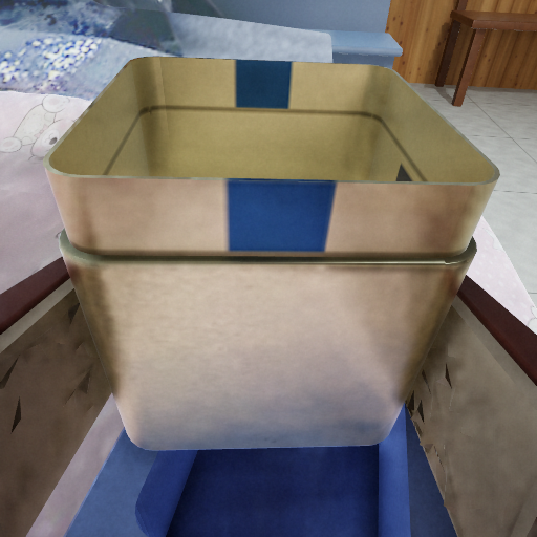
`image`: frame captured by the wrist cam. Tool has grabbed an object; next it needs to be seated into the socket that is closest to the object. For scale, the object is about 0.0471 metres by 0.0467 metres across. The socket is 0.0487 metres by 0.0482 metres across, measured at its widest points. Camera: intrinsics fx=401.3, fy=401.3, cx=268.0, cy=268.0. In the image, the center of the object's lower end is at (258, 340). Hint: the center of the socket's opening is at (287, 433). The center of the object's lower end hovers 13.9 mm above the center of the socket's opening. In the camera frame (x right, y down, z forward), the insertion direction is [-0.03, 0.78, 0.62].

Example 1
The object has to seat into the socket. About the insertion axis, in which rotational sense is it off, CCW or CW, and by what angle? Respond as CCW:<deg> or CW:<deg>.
CCW:15
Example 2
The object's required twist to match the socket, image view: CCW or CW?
CW
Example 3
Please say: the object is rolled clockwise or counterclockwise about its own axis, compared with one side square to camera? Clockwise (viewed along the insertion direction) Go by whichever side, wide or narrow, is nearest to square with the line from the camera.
counterclockwise
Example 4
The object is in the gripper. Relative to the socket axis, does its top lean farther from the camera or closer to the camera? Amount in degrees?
closer, 2°
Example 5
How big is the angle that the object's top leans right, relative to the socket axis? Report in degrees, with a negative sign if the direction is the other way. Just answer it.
1
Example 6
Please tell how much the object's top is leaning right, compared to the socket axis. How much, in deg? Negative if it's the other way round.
1
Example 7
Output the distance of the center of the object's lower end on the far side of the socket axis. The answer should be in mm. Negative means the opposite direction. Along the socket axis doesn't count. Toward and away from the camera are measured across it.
13
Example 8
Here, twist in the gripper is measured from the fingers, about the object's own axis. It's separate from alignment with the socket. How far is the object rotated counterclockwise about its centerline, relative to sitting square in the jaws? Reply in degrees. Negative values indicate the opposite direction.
6
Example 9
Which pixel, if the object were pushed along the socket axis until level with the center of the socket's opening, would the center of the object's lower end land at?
(258, 380)
